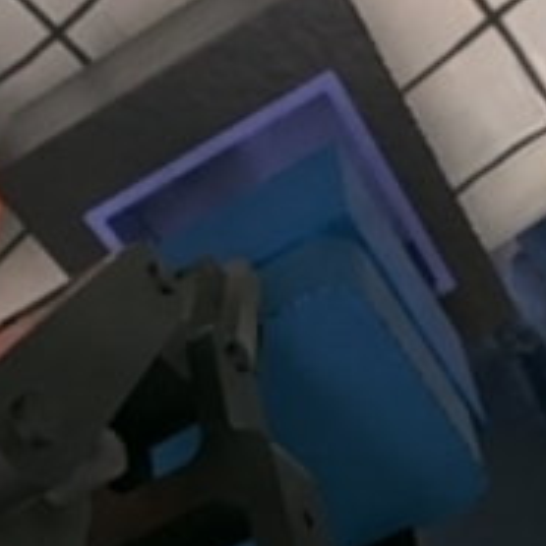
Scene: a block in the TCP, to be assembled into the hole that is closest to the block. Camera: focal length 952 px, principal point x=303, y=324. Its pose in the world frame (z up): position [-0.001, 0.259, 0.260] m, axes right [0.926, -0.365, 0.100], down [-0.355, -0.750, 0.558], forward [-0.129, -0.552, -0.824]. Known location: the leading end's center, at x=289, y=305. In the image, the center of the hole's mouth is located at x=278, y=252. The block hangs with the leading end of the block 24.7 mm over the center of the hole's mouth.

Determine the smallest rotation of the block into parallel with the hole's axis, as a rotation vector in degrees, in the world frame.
[4, 3, 0]

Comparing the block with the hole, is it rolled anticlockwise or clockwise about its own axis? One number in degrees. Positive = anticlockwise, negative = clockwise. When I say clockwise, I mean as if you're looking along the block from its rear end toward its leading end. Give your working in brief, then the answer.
Across its leading end, its midline runs from x=185, y=362 to x=401, y=244
Matched to the hole, that would run from x=183, y=360 to x=403, y=247
So it's rolled about 2° anticlockwise
Final answer: 2

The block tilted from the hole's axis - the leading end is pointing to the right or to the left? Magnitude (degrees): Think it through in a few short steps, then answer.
Leading end at x=289, y=305
50 mm back along its center line: x=294, y=433
If it were straight, that would be at x=312, y=442
The difference has a component of 16.4 px to the left
At about 5.07 px/mm, that's 16.4 / 5.07 = 3.2 mm
Its rear end leans asin(3.2 / 50) = 4° that way, so its leading end points to the right
Final answer: right, 4°

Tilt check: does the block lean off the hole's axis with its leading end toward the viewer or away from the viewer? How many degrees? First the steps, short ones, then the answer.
Leading end at x=289, y=305
50 mm back along its center line: x=294, y=433
If it were straight, that would be at x=312, y=442
The difference has a component of 10.6 px toward the viewer
At about 3.84 px/mm, that's 10.6 / 3.84 = 2.8 mm
Its rear end leans asin(2.8 / 50) = 3° that way, so its leading end points away from the viewer
Final answer: away, 3°

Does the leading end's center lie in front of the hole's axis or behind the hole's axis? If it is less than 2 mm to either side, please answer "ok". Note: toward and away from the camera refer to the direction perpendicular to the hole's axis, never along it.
ok

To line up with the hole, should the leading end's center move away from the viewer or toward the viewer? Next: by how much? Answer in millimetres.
toward, 0.7 mm

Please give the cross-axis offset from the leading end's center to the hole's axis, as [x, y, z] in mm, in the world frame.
[-0.7, 0.9, 0.0]

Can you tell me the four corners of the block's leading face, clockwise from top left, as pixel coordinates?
x=110, y=270, x=334, y=138, x=460, y=338, x=252, y=444

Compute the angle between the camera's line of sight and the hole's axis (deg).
30°

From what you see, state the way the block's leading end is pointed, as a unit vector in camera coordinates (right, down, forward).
[-0.03, -0.52, 0.85]

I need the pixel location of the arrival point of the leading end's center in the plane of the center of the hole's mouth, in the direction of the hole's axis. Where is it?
x=281, y=254

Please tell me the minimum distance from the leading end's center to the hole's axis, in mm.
1.2 mm
